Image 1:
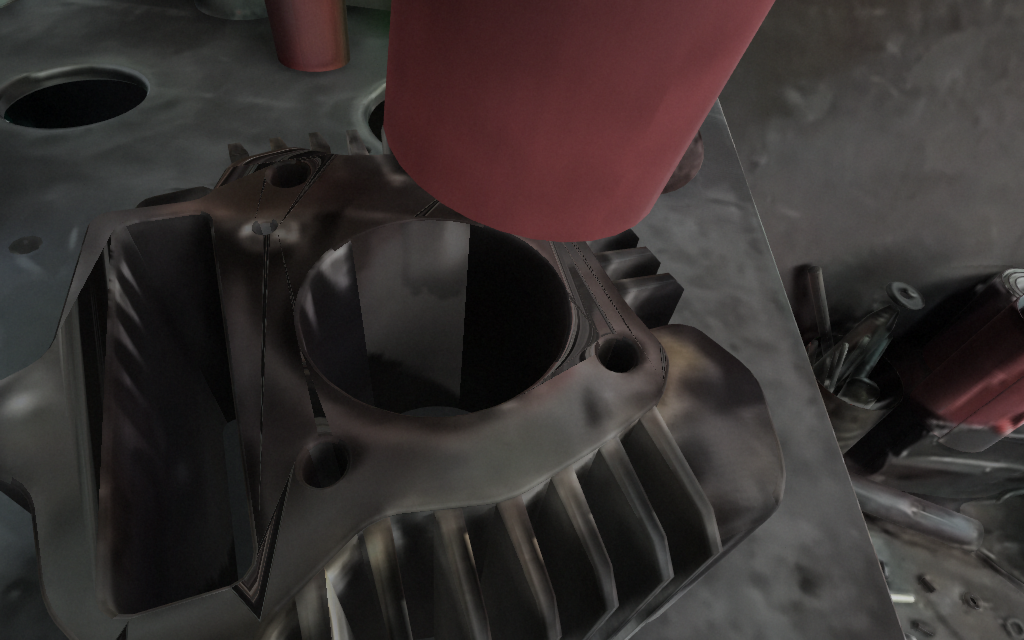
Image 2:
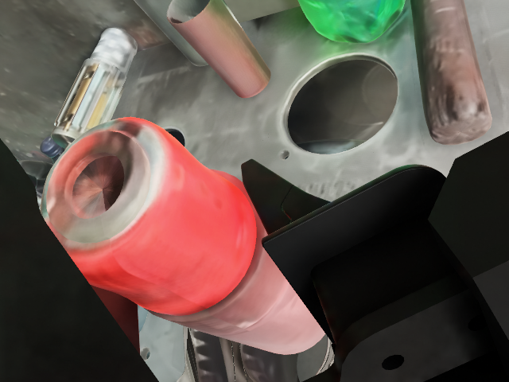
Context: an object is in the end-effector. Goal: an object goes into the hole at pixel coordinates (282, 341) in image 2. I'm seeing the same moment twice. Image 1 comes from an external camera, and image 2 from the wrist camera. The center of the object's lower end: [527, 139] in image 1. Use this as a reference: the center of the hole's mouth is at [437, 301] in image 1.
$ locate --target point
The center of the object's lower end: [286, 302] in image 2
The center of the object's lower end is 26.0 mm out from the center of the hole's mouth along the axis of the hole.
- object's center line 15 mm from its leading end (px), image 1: [555, 51]
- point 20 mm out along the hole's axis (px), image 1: [438, 211]
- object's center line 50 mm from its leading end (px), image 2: [246, 277]
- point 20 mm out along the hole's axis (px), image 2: [264, 333]
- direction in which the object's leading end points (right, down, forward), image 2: [0.35, 0.39, 0.85]
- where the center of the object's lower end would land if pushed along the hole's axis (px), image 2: [308, 315]
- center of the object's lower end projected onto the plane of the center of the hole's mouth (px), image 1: [511, 258]

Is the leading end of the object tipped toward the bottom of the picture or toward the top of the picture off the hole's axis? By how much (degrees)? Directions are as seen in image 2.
0°

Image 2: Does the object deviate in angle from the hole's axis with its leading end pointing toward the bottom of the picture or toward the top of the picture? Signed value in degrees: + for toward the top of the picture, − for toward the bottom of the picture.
0

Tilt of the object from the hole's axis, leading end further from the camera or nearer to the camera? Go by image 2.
further

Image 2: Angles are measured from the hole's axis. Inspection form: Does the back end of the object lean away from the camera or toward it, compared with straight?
The back end leans 9° toward the camera.

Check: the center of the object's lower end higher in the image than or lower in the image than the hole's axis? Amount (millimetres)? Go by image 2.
higher, 17.3 mm

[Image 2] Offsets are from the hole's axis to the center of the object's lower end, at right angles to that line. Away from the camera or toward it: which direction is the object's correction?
Away from the camera.

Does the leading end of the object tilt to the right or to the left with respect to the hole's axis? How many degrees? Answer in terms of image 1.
left, 8°

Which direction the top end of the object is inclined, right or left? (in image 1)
It is inclined to the right.
